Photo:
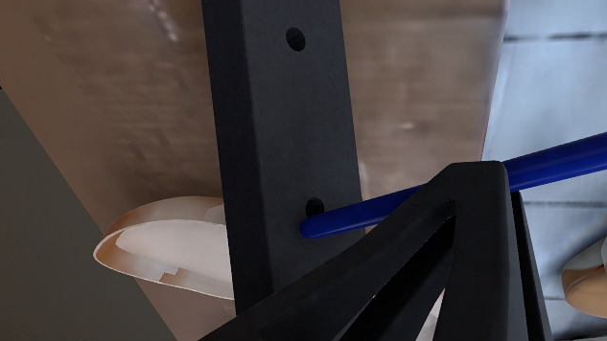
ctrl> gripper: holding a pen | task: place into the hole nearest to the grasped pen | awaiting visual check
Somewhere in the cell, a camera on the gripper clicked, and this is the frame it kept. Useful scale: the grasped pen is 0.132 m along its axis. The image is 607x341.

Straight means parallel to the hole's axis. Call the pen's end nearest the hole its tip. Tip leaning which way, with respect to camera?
Toward the camera.
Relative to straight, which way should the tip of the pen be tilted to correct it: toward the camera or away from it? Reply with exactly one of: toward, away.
away
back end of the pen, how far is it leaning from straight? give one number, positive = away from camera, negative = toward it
+10°
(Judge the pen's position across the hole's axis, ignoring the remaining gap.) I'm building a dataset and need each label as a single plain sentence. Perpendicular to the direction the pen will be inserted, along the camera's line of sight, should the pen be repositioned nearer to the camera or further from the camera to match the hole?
It should be repositioned further from the camera.
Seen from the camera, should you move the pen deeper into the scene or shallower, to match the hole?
Deeper
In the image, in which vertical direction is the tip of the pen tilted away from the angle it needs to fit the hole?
Down
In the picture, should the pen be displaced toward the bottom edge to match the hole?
No
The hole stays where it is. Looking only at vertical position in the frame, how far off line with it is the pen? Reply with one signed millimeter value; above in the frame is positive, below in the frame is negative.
-7.0 mm
